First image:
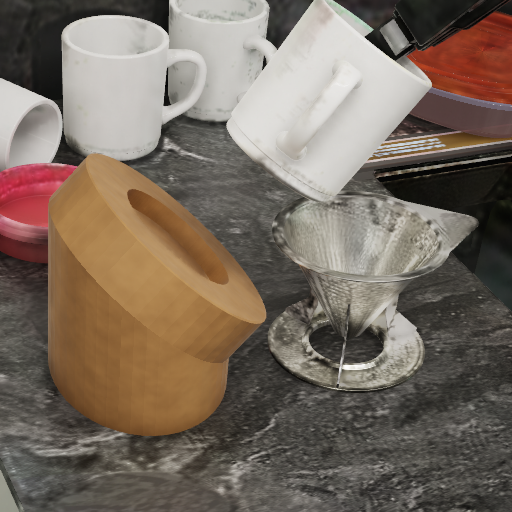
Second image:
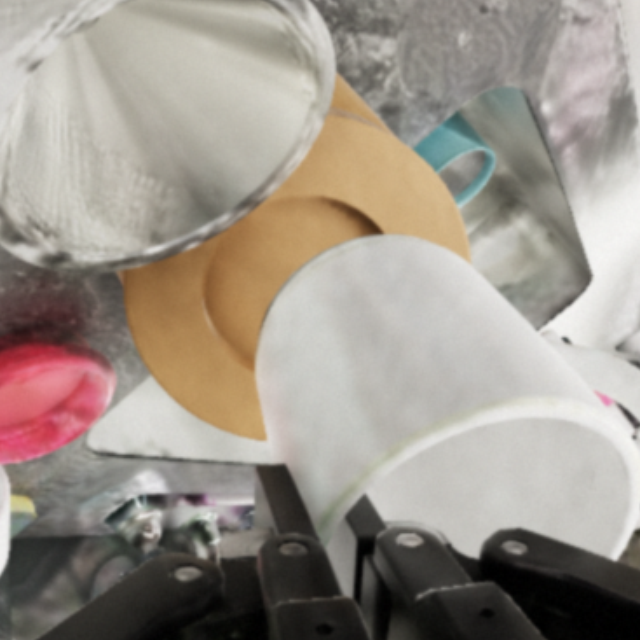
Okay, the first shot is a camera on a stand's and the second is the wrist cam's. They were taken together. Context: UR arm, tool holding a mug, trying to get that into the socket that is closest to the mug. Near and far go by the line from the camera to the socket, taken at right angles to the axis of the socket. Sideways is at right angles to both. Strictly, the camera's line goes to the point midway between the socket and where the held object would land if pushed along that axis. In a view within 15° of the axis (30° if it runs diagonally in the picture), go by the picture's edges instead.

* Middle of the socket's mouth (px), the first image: (178,236)
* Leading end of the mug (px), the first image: (276,163)
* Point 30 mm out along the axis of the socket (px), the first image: (212,199)
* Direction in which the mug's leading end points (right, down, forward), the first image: [-0.61, 0.76, 0.25]
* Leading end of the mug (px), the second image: (373,342)
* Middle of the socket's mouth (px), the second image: (303,292)
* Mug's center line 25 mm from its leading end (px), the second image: (397,389)
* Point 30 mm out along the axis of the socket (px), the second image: (315,324)
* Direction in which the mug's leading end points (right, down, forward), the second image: [-0.04, -0.57, 0.82]
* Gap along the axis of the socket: 72.7 mm
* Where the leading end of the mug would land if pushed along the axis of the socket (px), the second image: (330,261)
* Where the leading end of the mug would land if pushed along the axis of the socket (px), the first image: (190,254)
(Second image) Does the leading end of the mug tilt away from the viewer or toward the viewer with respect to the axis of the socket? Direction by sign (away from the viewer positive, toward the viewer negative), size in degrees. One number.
-6
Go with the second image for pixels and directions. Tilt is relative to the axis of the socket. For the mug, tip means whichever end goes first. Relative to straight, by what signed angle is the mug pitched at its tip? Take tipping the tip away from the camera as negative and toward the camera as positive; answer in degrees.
+6°
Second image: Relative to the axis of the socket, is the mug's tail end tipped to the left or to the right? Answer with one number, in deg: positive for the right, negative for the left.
1
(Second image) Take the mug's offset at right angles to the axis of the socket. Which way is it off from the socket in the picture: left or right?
Right
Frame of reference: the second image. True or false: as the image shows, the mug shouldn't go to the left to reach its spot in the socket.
False
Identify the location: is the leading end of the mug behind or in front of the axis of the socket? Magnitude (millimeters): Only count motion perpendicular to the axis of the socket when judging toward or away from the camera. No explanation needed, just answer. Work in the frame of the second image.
7.4 mm in front
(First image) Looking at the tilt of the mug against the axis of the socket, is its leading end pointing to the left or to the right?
Right
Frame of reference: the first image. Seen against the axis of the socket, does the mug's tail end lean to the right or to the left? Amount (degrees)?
5° left
